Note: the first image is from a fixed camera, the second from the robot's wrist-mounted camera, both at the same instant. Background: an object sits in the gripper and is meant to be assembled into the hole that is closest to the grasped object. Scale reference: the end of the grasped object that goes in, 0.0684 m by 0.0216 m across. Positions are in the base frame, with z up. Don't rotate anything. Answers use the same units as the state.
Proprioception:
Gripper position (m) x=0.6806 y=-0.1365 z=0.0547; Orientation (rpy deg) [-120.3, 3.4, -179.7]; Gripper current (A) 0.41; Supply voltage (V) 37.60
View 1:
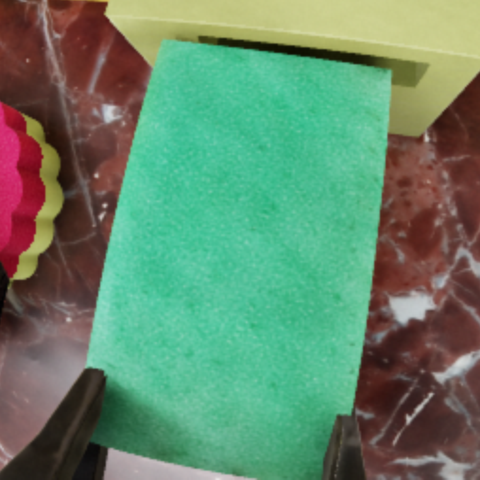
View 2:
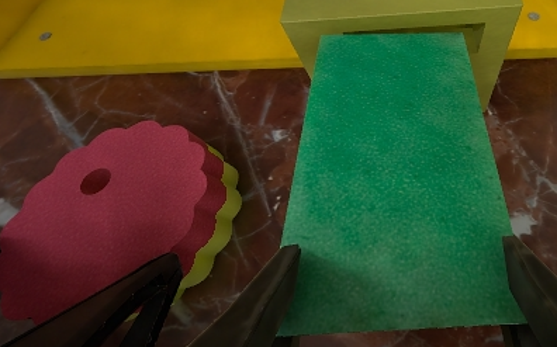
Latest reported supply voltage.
37.60 V

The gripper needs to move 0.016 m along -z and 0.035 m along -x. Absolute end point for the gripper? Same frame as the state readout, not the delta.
x=0.6456 y=-0.1365 z=0.0387
